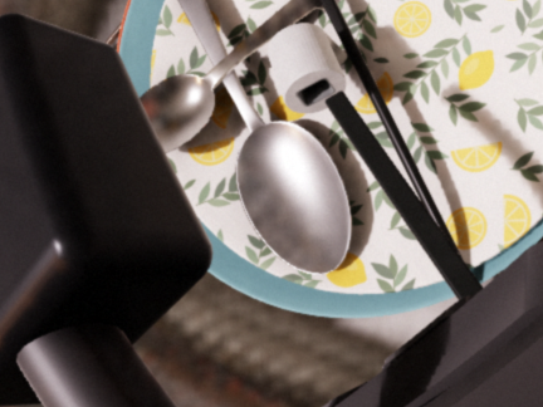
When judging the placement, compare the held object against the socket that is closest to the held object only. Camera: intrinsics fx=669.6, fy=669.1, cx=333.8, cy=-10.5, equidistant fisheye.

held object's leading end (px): [334, 98]
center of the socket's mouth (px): [315, 92]
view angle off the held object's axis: 53 deg
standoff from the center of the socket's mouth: 13 mm
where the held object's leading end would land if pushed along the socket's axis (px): [322, 70]
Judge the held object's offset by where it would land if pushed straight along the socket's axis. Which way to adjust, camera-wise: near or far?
Far.
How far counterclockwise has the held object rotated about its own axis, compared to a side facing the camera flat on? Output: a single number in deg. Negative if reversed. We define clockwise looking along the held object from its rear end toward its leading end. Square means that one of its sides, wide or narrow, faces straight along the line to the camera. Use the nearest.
-5
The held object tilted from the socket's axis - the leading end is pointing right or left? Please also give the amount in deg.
9 deg left
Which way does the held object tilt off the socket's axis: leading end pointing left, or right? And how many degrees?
9 deg left
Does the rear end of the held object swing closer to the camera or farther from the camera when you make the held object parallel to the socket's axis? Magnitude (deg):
1 deg farther
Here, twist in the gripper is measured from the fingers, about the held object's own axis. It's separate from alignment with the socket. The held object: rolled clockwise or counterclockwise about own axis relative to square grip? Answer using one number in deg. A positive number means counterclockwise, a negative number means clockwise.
-27
